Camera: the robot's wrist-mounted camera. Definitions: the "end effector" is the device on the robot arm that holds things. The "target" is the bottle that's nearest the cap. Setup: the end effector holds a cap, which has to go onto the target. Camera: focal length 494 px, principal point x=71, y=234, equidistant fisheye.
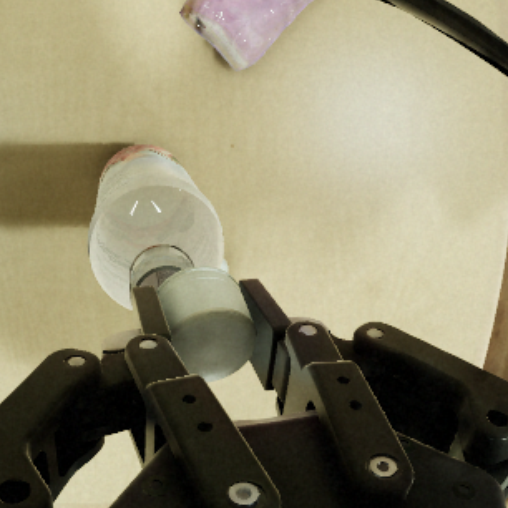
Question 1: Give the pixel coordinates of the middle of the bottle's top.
x=166, y=297

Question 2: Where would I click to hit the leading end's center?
x=196, y=304

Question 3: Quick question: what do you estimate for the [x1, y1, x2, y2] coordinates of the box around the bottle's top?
[132, 265, 200, 328]

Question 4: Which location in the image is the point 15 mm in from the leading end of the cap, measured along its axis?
x=205, y=332

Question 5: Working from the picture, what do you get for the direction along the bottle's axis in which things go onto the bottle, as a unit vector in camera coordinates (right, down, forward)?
[0.10, -0.29, 0.95]

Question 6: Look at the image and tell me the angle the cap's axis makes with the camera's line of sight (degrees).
39.2

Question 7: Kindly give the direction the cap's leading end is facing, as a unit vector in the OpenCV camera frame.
[0.01, -0.48, 0.88]

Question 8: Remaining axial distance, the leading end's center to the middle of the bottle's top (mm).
9.8 mm

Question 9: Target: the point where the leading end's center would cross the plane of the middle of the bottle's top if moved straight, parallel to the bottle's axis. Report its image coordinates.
x=192, y=293

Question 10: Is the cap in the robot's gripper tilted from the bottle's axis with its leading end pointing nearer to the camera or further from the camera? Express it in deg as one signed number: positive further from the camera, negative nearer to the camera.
-12.6

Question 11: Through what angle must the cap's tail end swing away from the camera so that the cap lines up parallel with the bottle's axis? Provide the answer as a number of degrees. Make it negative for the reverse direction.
-12.6
